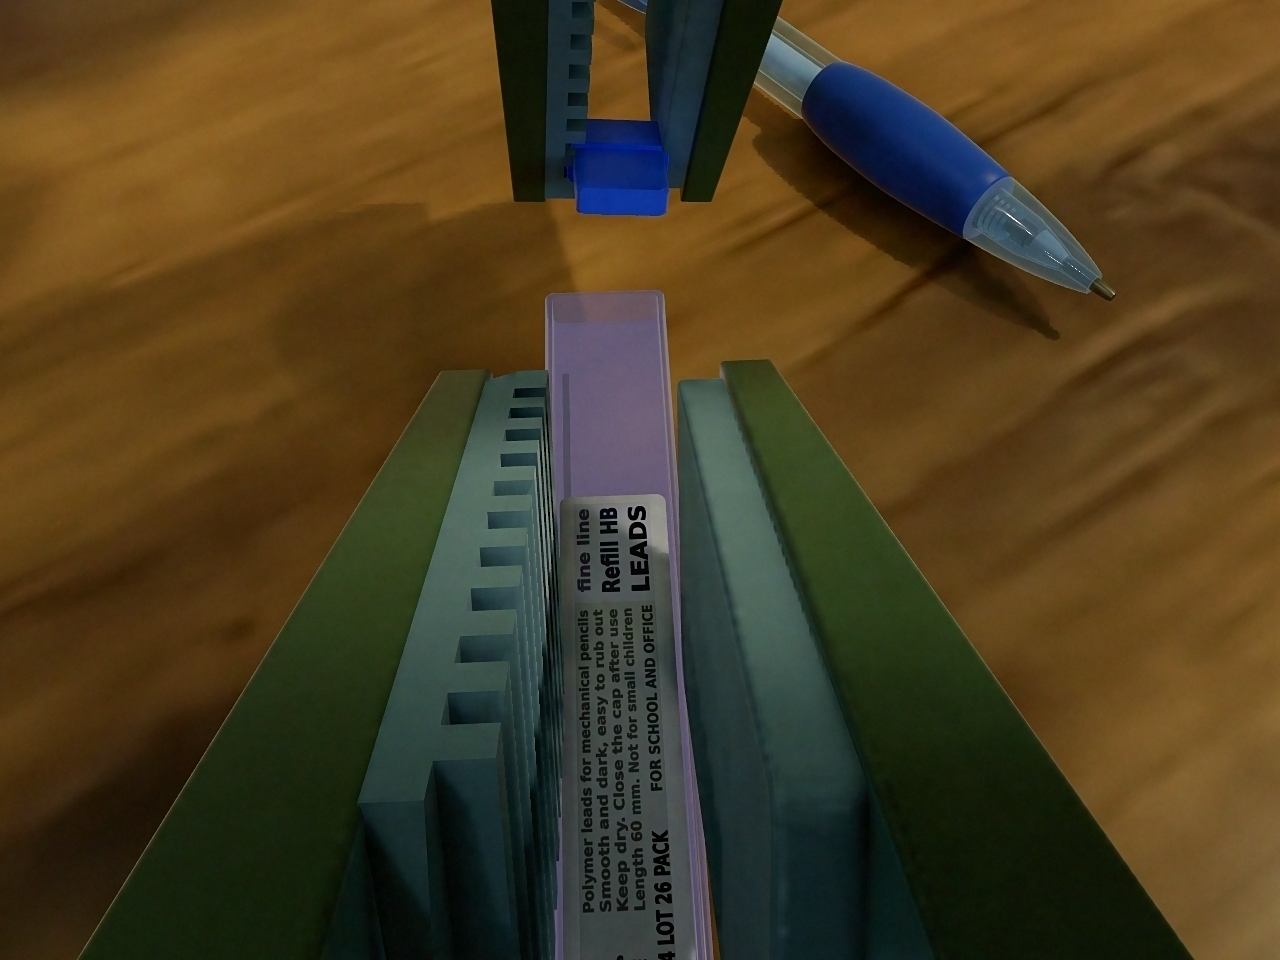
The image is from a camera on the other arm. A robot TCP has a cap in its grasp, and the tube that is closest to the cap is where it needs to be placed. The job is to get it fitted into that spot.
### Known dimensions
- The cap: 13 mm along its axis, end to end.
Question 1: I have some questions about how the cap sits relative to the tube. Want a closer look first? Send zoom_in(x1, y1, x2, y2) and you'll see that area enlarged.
zoom_in(450, 70, 830, 450)
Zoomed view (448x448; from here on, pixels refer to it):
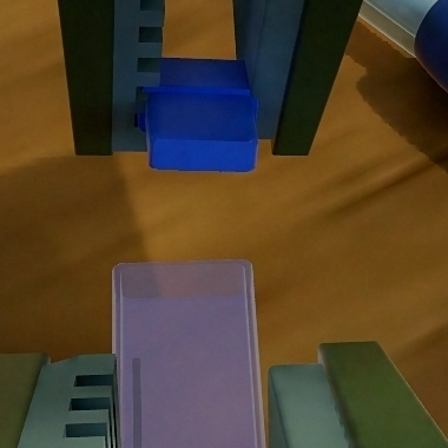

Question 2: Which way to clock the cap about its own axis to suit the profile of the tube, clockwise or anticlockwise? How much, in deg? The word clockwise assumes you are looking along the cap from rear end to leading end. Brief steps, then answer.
Across its leading end, its midline runs from (148, 154) to (257, 157)
Matched to the tube, that would run from (149, 159) to (257, 152)
So it's rolled about 6° anticlockwise
=> 6 deg clockwise

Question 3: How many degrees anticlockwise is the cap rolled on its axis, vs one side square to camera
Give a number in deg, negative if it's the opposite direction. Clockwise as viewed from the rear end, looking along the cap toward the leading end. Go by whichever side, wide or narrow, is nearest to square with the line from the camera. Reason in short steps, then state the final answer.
Across its leading end, its midline runs from (148, 154) to (257, 157)
Square to the camera, that would run from (149, 162) to (257, 149)
So it's rolled about 10° anticlockwise
=> +10

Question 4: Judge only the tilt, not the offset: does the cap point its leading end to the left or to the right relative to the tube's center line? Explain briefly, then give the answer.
Leading end at (203, 155)
10 mm back along its center line: (196, 95)
If it were straight, that would be at (199, 76)
The difference has a component of 3.8 px to the left
At about 11.13 px/mm, that's 3.8 / 11.13 = 0.3 mm
Its rear end leans asin(0.3 / 10) = 2° that way, so its leading end points to the right
=> Right

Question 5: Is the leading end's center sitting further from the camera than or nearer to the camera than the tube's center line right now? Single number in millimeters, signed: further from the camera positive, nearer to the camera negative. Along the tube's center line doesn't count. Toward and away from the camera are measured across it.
+2.9

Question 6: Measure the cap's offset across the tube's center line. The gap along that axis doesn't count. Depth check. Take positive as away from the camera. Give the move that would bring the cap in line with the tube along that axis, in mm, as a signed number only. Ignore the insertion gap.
-2.9

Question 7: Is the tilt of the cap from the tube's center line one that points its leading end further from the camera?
No
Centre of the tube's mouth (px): (183, 281)
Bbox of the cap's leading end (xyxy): [148, 136, 259, 175]
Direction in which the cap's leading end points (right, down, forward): [0.08, 0.71, -0.70]
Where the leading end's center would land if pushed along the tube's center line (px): (211, 304)
